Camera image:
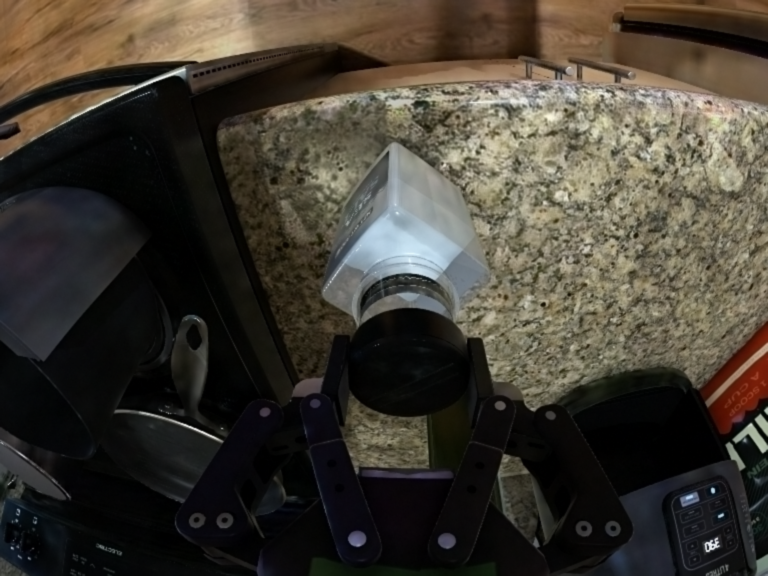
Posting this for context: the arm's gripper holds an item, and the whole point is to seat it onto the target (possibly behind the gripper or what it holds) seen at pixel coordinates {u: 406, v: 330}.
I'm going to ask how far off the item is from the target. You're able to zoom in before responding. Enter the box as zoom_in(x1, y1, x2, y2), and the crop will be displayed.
zoom_in(300, 260, 490, 450)
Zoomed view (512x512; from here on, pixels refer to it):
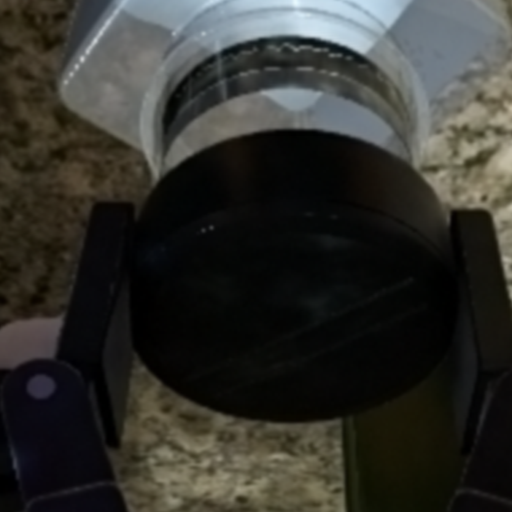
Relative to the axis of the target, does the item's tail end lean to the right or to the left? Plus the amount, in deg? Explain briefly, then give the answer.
Leading end at (292, 246)
10 mm back along its center line: (292, 289)
If it were straight, that would be at (293, 289)
The difference has a component of 0.9 px to the left
At about 5.98 px/mm, that's 0.9 / 5.98 = 0.2 mm
Its tail end leans asin(0.2 / 10) = 1° that way, so its leading end points to the right
Answer: 1° left
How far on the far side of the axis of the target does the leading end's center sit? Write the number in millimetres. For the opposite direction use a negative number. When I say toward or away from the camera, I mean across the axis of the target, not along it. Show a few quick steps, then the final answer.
Leading end at (292, 246), target at (287, 190)
Gap along the axis ≈ 11.2 mm
Pushed straight on, it lands at (291, 202)
Its miss has a component of 12.8 px further from the camera
Scale that way ≈ 4.04 px/mm
Offset = 12.8 / 4.04 = 3.2 mm
Answer: 3.2
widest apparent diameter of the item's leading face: 313 px
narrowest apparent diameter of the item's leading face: 217 px
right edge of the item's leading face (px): (448, 242)
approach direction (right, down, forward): [0.02, -0.59, 0.80]
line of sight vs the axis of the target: 43°
